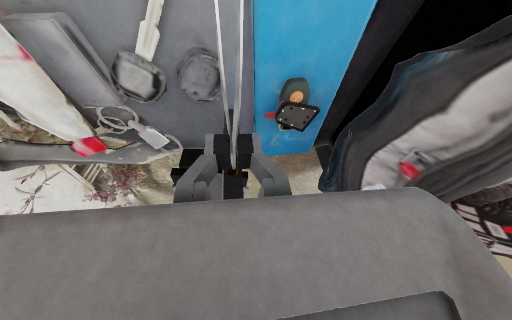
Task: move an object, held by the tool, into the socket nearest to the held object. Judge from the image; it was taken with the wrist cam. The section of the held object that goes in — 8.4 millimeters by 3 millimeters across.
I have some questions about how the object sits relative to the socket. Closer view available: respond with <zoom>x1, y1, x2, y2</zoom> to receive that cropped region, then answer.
<zoom>180, 110, 280, 210</zoom>
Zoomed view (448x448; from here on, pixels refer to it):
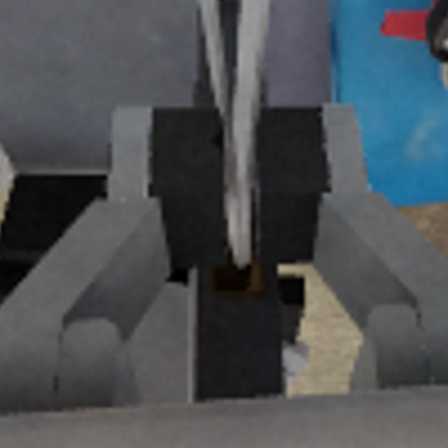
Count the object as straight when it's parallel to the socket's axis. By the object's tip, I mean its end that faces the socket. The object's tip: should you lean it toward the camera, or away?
toward
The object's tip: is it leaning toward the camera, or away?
away
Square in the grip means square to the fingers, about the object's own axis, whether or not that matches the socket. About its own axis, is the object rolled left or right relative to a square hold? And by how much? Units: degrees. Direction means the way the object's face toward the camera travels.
Can't tell exactly from this view: somewhere between 10° left and 18° right. I'd look again from closer, or from another side.
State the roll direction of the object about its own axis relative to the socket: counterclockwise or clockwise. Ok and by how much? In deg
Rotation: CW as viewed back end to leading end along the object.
Unclear from this view: somewhere between 3° counterclockwise and 32° counterclockwise. I'd look again from closer, or from another side.
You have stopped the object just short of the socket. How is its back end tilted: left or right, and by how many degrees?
Left, 5°
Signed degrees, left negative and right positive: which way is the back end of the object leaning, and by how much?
-5°
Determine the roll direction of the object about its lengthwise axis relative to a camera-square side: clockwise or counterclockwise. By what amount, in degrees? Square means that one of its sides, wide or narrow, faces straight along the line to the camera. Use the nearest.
Hard to tell from this view: somewhere between 8° clockwise and 20° counterclockwise. A closer look or another angle would help.
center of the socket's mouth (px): [237, 259]
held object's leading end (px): [238, 254]
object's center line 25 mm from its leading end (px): [236, 174]
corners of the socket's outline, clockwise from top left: [214, 228], [259, 229], [261, 291], [214, 290]
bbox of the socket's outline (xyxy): [214, 228, 261, 291]
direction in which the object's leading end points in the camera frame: [-0.10, 0.54, 0.84]
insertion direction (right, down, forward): [-0.20, 0.59, 0.78]
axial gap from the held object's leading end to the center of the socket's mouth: 1.7 mm
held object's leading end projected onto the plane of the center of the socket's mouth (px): [238, 259]
